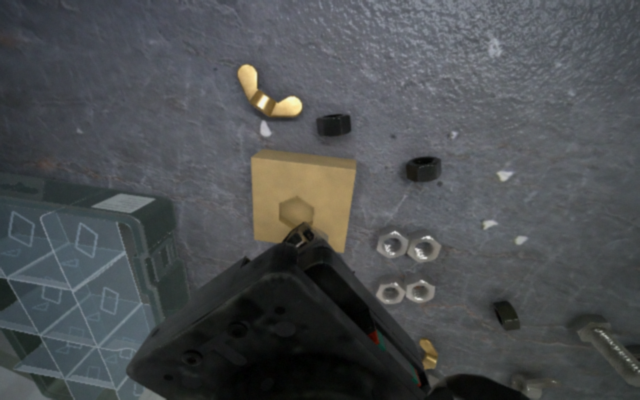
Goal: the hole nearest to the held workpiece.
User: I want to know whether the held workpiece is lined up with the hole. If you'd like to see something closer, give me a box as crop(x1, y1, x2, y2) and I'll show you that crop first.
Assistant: crop(250, 150, 370, 270)
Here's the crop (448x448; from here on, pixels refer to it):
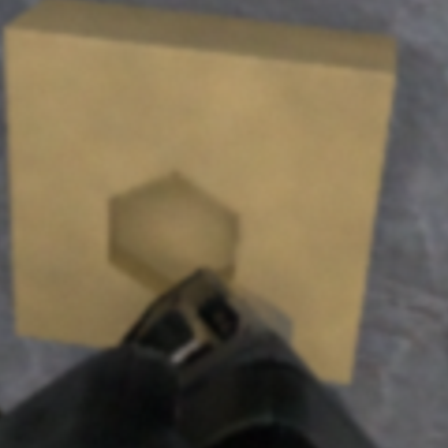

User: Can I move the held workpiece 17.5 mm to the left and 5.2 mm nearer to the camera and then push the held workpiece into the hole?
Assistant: No. Swing the held workpiece's back end 8° nearer to the camera, pivoting on its leading end. Then make that move, and slide it straight in.
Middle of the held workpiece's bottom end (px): (231, 333)
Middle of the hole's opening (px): (172, 239)
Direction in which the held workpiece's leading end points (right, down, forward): [0.18, -0.53, 0.83]
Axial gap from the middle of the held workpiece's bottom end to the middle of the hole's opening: 16.3 mm
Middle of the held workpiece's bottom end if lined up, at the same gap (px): (153, 280)
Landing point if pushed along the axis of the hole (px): (244, 289)
